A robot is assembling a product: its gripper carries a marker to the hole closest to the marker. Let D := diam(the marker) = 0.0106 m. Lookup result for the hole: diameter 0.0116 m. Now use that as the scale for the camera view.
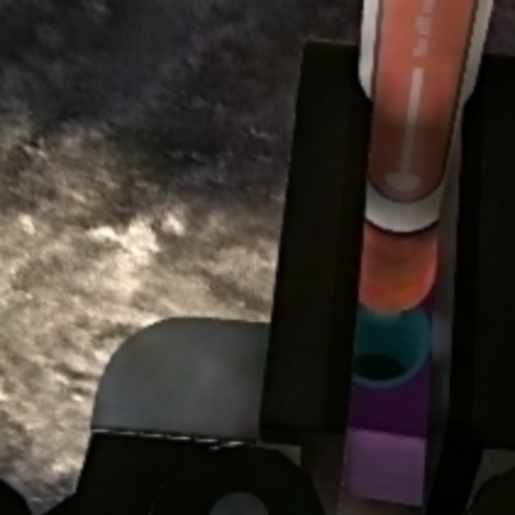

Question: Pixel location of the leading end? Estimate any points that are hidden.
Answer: [390, 269]
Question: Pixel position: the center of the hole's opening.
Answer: [379, 336]
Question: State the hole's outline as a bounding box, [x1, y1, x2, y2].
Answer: [334, 293, 424, 380]
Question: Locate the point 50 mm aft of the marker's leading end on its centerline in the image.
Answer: [419, 60]
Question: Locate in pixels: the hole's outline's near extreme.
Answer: [374, 380]
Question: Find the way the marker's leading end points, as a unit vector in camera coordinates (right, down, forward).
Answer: [-0.08, 0.49, 0.87]
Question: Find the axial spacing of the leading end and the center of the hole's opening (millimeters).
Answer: 31.1 mm
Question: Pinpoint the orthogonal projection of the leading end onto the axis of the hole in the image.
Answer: [390, 252]
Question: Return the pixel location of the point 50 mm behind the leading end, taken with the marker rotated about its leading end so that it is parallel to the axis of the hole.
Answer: [415, 66]
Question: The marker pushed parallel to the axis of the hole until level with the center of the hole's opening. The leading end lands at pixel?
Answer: [379, 352]
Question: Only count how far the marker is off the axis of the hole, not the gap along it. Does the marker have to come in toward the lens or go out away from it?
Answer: out
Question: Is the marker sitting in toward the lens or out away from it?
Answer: in
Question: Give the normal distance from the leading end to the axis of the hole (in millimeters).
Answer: 2.0 mm
